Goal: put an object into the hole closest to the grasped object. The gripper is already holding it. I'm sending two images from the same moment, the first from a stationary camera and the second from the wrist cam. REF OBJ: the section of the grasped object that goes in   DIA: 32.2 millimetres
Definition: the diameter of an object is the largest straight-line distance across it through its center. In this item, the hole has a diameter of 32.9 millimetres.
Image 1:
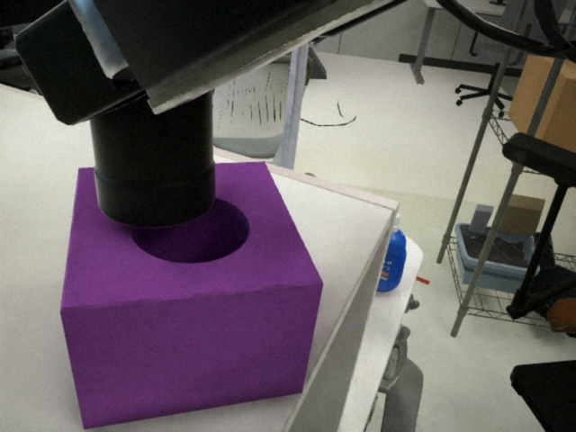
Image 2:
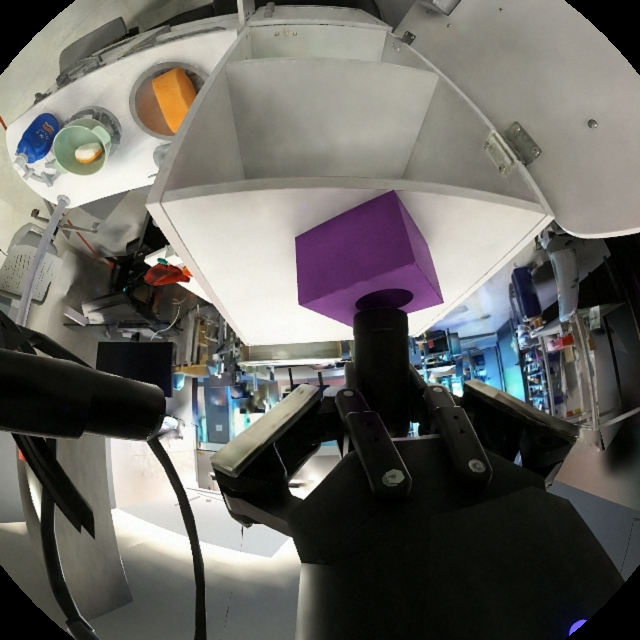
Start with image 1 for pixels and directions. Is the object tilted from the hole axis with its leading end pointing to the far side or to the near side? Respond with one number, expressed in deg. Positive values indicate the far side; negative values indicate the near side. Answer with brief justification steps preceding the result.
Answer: Leading end at x=158, y=204
20 mm back along its center line: x=154, y=136
If it were straight, that would be at x=156, y=139
The difference has a component of 4.2 px to the far side
At about 1.67 px/mm, that's 4.2 / 1.67 = 2.5 mm
Its rear end leans asin(2.5 / 20) = 7° that way, so its leading end points to the near side
Answer: -7
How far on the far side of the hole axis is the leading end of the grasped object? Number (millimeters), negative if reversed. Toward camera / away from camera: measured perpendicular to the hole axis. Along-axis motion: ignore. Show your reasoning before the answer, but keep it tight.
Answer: Image 1: leading end at x=158, y=204, hole at x=191, y=225
Image 2: leading end at x=380, y=314, hole at x=384, y=301
Let g be the gap along the axis, d the offset away from image 1's camera, and s the offset to the right in image 1
s ≈ -8.8 mm
In image 1 it looks 6.1 mm out along the axis: 0.82 g + 0.58 d + 0.02 s = 6.1
In image 2 it looks -3.8 mm across the axis (right is positive): -0.96 d - 0.26 s = -3.8
Solving: g = 3.2 mm, d = 6.3 mm
Answer: 6.3
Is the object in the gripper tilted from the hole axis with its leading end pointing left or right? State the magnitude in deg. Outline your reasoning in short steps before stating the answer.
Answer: Leading end at x=158, y=204
20 mm back along its center line: x=154, y=136
If it were straight, that would be at x=156, y=139
The difference has a component of 2.3 px left
At about 3.94 px/mm, that's 2.3 / 3.94 = 0.6 mm
Its rear end leans asin(0.6 / 20) = 2° that way, so its leading end points right
Answer: right, 2°
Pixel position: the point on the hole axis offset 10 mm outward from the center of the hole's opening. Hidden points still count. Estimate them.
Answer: x=191, y=195
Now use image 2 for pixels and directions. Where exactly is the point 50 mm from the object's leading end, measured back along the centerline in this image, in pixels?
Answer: x=382, y=401
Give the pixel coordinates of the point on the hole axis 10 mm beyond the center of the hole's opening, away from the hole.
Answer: x=387, y=318
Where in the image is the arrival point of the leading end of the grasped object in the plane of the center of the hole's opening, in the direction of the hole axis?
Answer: x=379, y=309
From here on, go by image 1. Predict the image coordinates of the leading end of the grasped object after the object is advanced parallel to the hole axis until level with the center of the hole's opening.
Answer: x=159, y=213
